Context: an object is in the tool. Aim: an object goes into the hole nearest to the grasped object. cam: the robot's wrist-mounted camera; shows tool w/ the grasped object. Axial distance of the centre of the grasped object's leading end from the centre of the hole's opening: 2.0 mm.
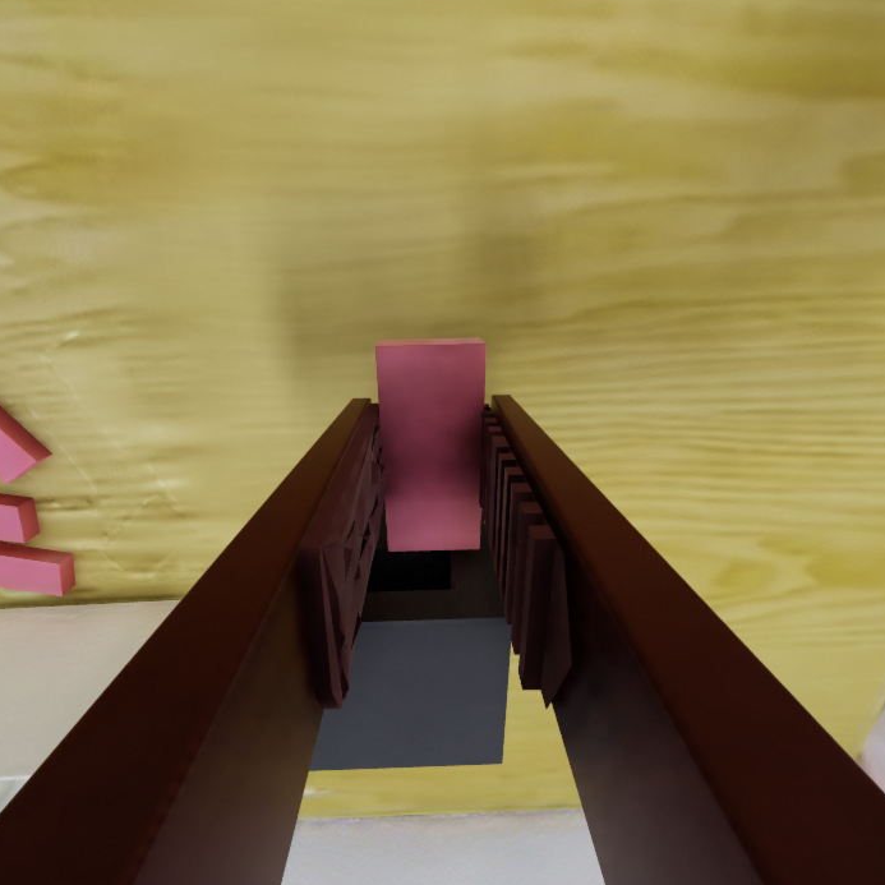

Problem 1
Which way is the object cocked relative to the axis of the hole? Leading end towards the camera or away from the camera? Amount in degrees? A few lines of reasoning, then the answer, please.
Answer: If it were straight, the object would be seen about 50° from end-on
It's seen about 50° from end-on
Its back end leans 50 - 50 = 0°
Answer: 0°

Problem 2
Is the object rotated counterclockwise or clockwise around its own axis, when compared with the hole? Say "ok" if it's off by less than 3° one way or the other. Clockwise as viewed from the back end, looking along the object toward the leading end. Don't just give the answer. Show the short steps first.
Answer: Across its leading end, its midline runs from (389, 540) to (477, 538)
Matched to the hole, that would run from (389, 541) to (477, 538)
So it's rolled about 0°
Answer: ok

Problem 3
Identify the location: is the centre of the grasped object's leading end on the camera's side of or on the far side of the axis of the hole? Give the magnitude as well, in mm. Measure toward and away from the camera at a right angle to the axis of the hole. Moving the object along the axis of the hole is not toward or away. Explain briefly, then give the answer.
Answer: Leading end at (433, 539), hole at (395, 568)
Gap along the axis ≈ 2.0 mm
Pushed straight in, it lands at (433, 547)
Its miss has a component of 19.3 px away from the camera
Scale that way ≈ 3.29 px/mm
Offset = 19.3 / 3.29 = 5.9 mm
Answer: 5.9 mm to the far side

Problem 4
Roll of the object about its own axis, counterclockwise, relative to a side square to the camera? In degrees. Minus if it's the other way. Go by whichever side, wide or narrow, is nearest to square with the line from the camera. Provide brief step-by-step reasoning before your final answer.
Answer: Across its leading end, its midline runs from (389, 540) to (477, 538)
Square to the camera, that would run from (389, 540) to (477, 539)
So it's rolled about 2° counterclockwise
Answer: +2

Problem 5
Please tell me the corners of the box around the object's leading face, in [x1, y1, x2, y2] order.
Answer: [388, 527, 480, 552]

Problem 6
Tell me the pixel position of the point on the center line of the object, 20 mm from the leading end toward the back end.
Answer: (432, 461)

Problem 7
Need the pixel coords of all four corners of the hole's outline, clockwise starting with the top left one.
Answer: (343, 550), (451, 546), (456, 589), (331, 593)

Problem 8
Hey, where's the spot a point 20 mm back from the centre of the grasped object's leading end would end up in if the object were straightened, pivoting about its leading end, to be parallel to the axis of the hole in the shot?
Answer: (432, 460)

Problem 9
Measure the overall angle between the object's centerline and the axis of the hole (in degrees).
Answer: 0
